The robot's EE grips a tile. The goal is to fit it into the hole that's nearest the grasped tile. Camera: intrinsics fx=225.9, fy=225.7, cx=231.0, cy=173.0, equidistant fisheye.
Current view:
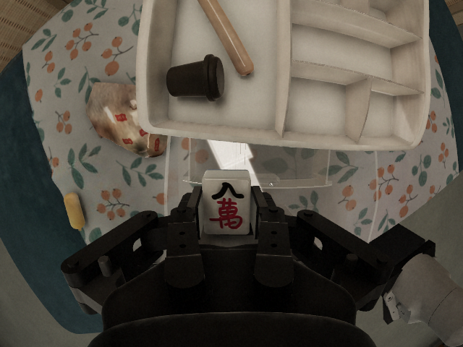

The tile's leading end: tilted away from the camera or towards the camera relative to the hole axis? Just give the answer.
away
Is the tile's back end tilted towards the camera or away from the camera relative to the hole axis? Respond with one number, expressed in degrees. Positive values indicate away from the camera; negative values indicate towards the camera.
-5.5
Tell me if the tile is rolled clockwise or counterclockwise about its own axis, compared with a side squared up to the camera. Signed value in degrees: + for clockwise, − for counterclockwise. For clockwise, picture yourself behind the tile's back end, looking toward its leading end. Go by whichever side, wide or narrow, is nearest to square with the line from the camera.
+2.1
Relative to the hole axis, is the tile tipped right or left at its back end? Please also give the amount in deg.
1.1° left
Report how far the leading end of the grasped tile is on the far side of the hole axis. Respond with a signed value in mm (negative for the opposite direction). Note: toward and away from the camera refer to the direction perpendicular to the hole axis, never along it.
-5.4
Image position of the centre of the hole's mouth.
[242, 228]
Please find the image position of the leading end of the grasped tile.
[227, 227]
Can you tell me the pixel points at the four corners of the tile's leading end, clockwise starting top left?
[207, 220], [247, 221], [249, 235], [204, 234]
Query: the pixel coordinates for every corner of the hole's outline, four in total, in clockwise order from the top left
[219, 222], [261, 222], [266, 235], [219, 235]
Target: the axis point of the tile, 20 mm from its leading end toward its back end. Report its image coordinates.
[226, 203]
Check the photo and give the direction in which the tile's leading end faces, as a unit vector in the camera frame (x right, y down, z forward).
[0.00, 0.96, 0.28]
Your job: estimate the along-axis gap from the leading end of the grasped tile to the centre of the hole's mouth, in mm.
2.6
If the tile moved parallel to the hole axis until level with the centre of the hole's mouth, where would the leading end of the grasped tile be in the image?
[227, 230]
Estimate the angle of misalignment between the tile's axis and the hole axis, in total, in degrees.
5.6
